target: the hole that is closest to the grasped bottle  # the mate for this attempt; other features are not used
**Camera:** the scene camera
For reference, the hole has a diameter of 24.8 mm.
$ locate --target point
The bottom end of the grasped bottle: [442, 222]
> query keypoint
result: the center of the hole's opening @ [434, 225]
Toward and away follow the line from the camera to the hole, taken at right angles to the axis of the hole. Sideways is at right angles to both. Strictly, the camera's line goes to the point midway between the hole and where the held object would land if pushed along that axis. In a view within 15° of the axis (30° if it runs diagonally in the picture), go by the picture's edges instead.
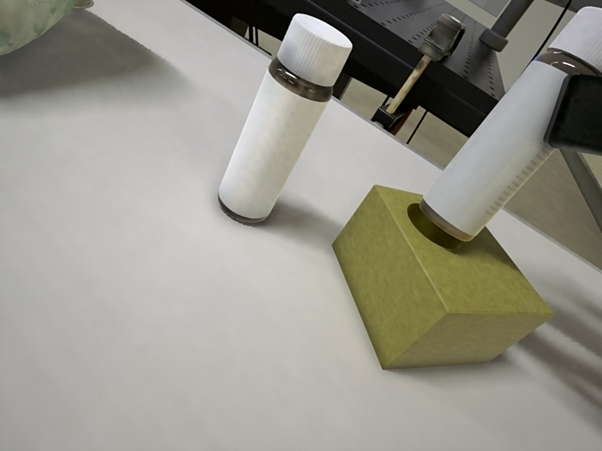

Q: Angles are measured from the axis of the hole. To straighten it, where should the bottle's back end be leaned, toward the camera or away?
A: It should be leaned toward the camera.

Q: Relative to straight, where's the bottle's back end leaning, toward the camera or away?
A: It's leaning away from the camera.

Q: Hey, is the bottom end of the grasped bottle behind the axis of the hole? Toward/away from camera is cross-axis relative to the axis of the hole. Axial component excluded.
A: no

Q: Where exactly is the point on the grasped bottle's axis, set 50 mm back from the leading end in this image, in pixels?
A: [542, 106]

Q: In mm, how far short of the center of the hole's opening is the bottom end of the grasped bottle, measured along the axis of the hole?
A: 4.2 mm

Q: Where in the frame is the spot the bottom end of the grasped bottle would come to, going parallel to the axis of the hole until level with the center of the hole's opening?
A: [435, 230]

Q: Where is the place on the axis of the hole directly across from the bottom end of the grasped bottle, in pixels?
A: [441, 217]

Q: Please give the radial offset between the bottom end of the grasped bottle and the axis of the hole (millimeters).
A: 3.1 mm
